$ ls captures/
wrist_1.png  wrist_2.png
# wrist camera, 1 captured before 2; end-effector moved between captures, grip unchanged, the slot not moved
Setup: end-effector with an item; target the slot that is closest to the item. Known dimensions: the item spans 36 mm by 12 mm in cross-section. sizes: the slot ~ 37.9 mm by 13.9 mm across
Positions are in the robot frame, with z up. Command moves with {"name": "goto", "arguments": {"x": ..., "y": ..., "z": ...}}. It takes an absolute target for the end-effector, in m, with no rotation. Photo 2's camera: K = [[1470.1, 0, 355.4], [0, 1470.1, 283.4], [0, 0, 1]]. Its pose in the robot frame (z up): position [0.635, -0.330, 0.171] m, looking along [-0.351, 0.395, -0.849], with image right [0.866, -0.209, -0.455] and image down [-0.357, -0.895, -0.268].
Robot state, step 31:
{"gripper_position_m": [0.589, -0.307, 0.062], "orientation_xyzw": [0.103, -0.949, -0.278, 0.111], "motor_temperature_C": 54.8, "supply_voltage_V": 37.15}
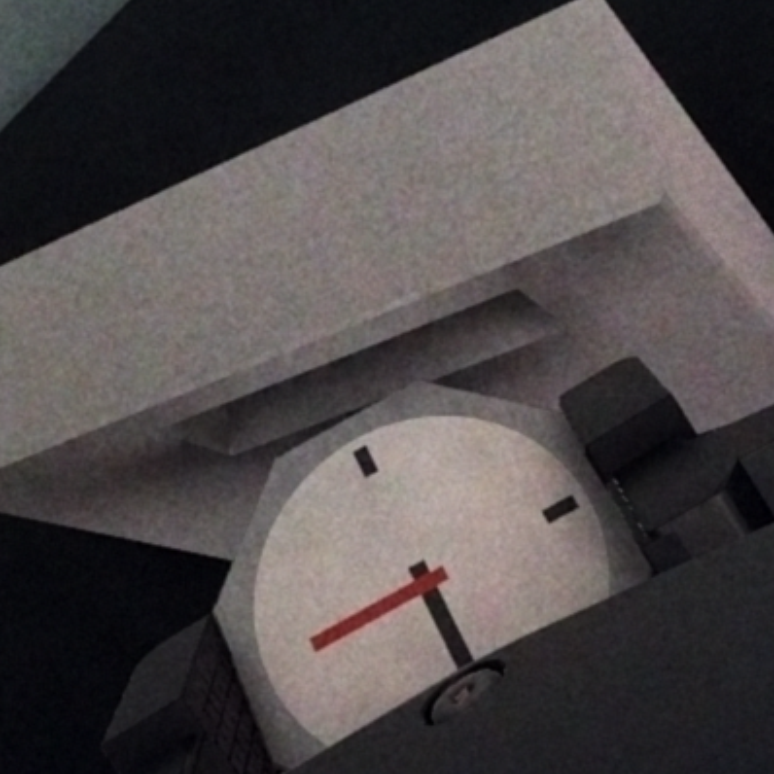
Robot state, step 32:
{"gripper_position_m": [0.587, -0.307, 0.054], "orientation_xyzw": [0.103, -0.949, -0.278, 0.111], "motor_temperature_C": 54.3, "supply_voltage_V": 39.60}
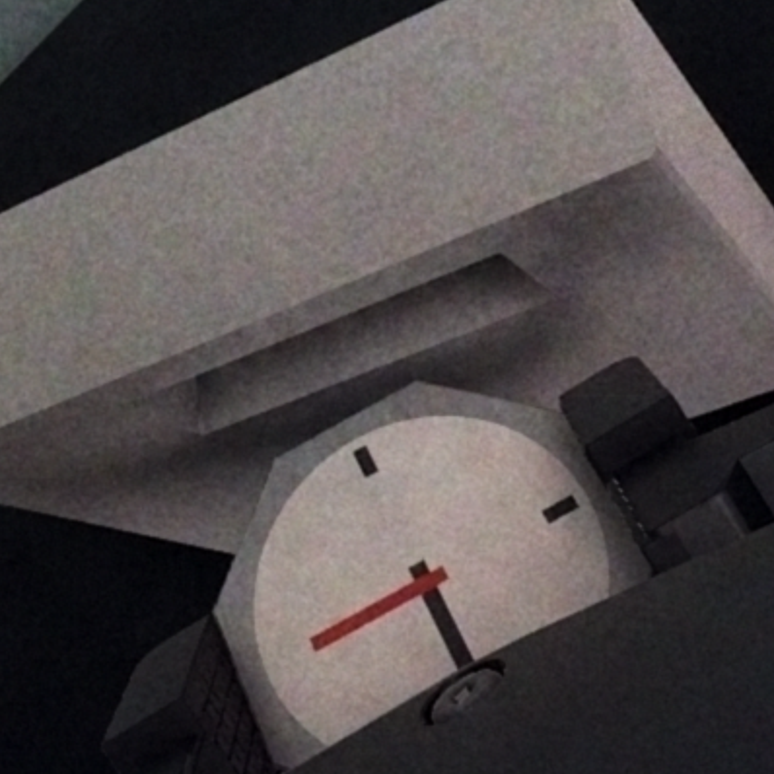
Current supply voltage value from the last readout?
39.60 V
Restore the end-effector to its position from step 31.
{"name": "goto", "arguments": {"x": 0.589, "y": -0.307, "z": 0.062}}
